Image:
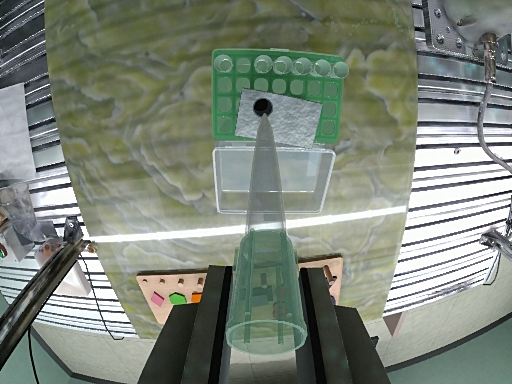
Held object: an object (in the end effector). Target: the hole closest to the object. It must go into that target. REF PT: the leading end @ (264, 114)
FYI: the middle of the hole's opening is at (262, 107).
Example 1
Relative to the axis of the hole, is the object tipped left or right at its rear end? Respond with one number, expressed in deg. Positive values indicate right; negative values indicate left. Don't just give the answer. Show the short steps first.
Leading end at (264, 114)
50 mm back along its center line: (265, 139)
If it were straight, that would be at (271, 125)
The difference has a component of 5.9 px left
At about 2.04 px/mm, that's 5.9 / 2.04 = 2.9 mm
Its rear end leans asin(2.9 / 50) = 3° that way, so its leading end points right
Answer: -3

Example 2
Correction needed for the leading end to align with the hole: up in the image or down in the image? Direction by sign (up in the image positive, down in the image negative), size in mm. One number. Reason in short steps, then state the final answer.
Leading end at (264, 114), hole at (262, 107)
Gap along the axis ≈ 9.6 mm
Pushed straight in, it lands at (263, 113)
Its miss has a component of 5.4 px down in the image
Scale that way ≈ 1.39 px/mm
Offset = 5.4 / 1.39 = 3.9 mm
Answer: 3.9

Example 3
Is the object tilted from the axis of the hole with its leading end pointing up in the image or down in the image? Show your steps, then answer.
Leading end at (264, 114)
50 mm back along its center line: (265, 139)
If it were straight, that would be at (271, 125)
The difference has a component of 14.2 px down in the image
At about 1.99 px/mm, that's 14.2 / 1.99 = 7.1 mm
Its rear end leans asin(7.1 / 50) = 8° that way, so its leading end points up in the image
Answer: Up
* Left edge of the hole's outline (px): (253, 107)
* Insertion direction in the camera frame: [-0.03, -0.39, 0.92]
